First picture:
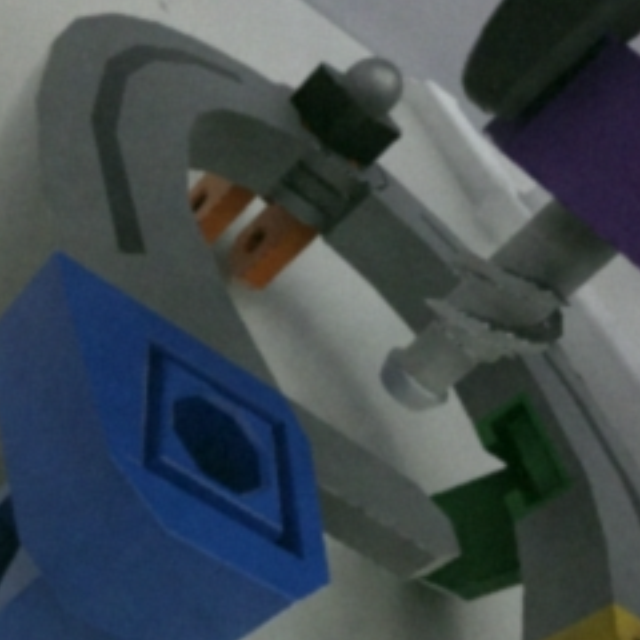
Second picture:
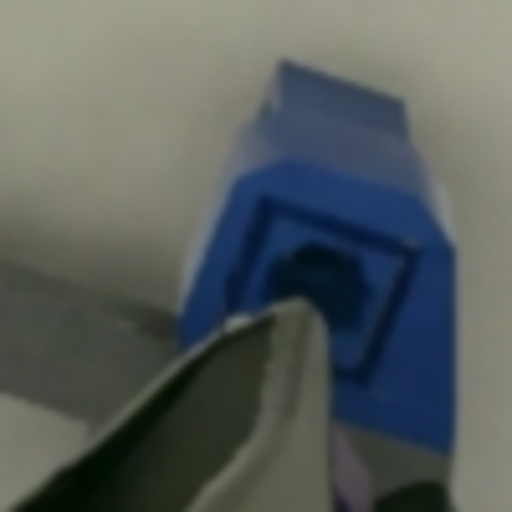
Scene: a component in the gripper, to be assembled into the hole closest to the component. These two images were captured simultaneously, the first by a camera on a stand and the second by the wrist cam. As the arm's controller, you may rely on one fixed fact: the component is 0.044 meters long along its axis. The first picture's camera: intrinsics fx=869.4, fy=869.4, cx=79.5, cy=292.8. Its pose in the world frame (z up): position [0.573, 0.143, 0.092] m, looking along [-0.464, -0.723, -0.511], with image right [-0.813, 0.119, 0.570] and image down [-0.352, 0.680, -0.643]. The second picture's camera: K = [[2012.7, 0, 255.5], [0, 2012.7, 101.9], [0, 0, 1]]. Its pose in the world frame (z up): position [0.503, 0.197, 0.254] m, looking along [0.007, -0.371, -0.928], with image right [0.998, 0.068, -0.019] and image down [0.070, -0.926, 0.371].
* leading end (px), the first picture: (398, 393)
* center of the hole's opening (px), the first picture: (221, 439)
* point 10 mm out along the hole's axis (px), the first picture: (287, 383)
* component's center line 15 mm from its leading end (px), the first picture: (518, 285)
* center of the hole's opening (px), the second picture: (314, 295)
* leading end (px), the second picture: (244, 334)
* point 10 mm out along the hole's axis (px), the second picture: (315, 336)
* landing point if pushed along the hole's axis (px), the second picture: (247, 267)
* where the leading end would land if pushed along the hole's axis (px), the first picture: (283, 482)

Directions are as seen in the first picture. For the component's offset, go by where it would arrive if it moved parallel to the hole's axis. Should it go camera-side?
Yes.

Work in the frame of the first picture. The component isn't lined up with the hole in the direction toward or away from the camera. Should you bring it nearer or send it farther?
Nearer

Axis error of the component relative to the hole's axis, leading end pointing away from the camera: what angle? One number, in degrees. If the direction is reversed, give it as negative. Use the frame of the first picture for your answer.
-2

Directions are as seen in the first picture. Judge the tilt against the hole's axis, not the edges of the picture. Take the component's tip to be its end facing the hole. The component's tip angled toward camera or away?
toward

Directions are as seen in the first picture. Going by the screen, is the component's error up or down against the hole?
The error is down on the screen.

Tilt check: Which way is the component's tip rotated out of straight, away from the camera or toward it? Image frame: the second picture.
The tip is rotated 4° toward the camera.

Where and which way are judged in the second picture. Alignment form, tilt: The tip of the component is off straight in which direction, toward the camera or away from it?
The tip is off straight by 4° toward the camera.
